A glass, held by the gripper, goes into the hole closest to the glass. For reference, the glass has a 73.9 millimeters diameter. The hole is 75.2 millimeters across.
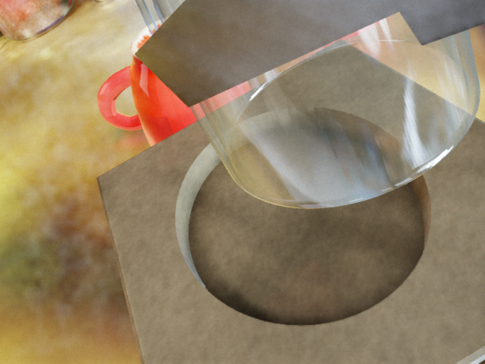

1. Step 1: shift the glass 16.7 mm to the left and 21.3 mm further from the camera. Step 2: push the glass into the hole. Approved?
No. That move goes the wrong way. Swing the glass's rear end 12 degrees to the right and 7 degrees nearer to the camera, pivoting on its lower end. Shift the glass 16.7 mm to the left and 21.3 mm nearer to the camera. Then slide it straight in.

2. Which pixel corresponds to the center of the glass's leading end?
(329, 113)

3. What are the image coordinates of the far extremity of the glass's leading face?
(317, 55)

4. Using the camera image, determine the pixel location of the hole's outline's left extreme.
(175, 206)

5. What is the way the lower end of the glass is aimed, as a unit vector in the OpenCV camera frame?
[0.51, 0.67, 0.54]

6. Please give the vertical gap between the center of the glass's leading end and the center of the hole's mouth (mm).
9.9

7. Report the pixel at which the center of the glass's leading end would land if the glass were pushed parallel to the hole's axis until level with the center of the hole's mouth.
(331, 133)

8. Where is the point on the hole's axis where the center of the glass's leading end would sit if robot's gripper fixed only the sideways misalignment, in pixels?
(281, 175)

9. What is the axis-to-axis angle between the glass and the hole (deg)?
14
